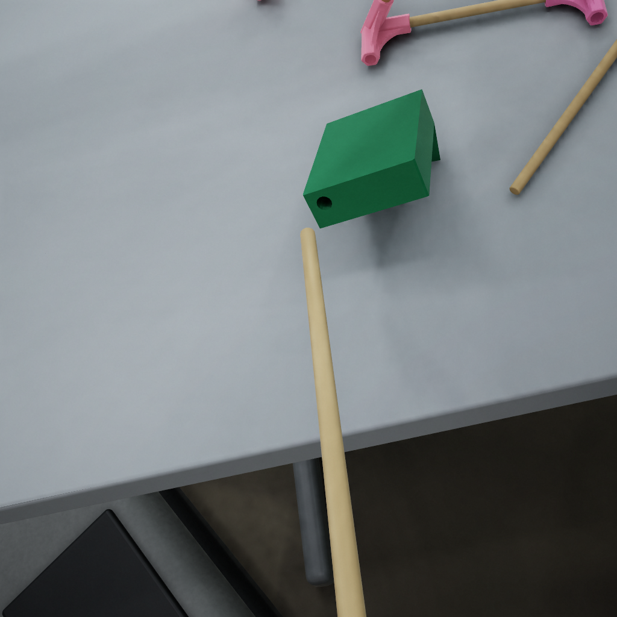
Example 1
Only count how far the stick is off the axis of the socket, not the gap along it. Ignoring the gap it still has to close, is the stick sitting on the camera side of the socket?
Yes
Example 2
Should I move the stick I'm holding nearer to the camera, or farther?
I should move it farther.
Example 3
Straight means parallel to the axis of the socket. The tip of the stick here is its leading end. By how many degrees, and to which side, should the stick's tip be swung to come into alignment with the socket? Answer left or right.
12 degrees, right
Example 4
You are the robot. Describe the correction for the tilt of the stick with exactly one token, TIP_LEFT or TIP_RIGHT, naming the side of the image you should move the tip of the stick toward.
TIP_RIGHT
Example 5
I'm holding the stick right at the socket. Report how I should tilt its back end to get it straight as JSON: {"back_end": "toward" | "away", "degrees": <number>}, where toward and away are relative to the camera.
{"back_end": "away", "degrees": 7}
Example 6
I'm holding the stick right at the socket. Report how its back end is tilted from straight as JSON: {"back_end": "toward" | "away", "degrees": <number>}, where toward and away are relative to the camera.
{"back_end": "toward", "degrees": 7}
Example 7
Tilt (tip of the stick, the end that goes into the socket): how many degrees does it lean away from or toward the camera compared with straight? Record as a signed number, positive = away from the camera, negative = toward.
7°
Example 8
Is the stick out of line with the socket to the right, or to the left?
left
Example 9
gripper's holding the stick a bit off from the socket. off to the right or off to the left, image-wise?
to the left
